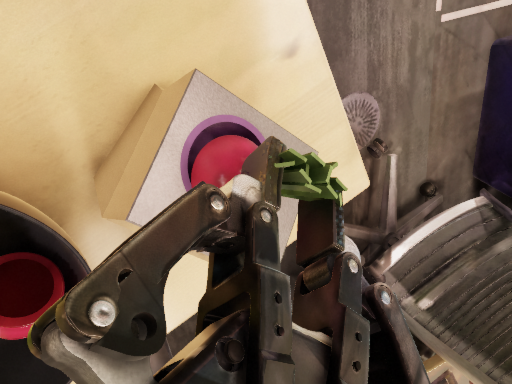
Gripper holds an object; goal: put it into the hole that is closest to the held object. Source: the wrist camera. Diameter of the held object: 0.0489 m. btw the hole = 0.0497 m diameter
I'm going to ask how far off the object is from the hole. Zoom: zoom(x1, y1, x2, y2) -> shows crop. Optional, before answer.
zoom(110, 30, 390, 310)
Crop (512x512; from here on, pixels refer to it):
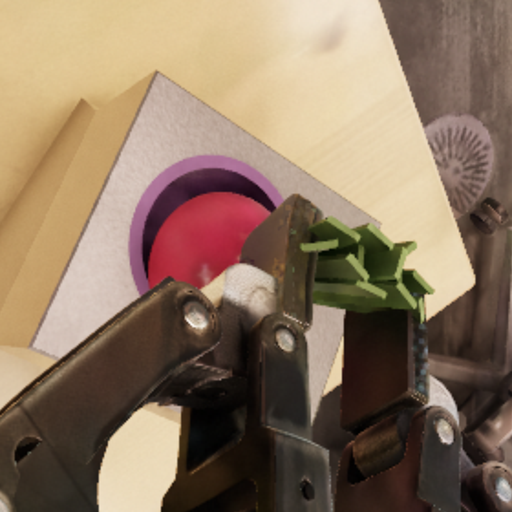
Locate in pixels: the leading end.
(224, 275)
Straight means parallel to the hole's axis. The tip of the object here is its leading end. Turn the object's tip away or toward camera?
toward
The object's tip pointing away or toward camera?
away
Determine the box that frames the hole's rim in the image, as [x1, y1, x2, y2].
[142, 167, 288, 334]
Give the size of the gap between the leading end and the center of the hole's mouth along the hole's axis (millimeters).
0.9 mm
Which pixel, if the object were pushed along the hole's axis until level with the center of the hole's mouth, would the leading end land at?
(223, 275)
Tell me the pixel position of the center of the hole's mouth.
(220, 251)
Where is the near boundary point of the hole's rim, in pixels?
(142, 261)
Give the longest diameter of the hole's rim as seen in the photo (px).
168 px
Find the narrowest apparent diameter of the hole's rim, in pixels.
146 px
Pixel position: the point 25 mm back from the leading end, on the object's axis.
(267, 271)
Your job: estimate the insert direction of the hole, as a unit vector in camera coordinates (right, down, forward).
[-0.54, 0.03, 0.84]
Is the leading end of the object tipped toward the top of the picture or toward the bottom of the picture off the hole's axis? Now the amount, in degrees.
up, 1°
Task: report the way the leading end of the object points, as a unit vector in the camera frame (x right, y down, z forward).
[-0.51, 0.01, 0.86]
